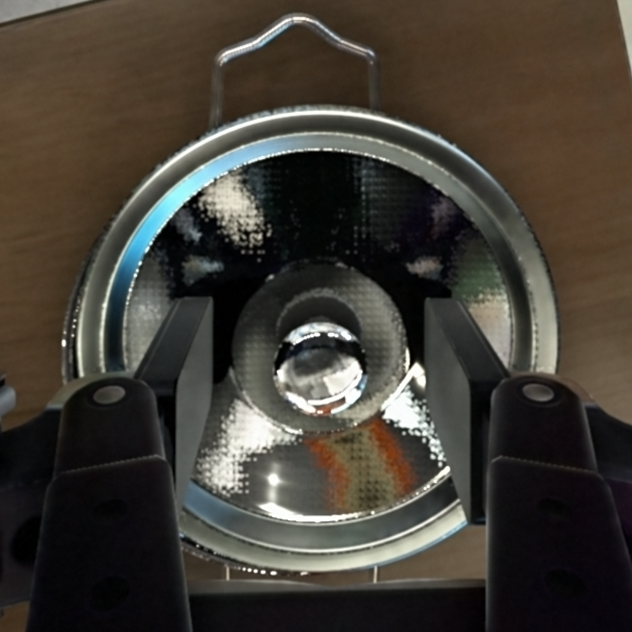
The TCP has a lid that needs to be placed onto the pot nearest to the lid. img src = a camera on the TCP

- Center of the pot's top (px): (298, 361)
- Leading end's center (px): (320, 338)
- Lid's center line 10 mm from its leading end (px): (321, 364)
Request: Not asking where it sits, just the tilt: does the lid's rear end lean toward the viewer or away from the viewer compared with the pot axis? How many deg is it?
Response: Toward, 1°
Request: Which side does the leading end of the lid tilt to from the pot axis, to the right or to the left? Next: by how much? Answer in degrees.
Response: Right, 1°
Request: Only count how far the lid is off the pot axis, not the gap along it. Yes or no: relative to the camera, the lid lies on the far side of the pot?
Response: No
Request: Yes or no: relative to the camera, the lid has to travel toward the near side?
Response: No
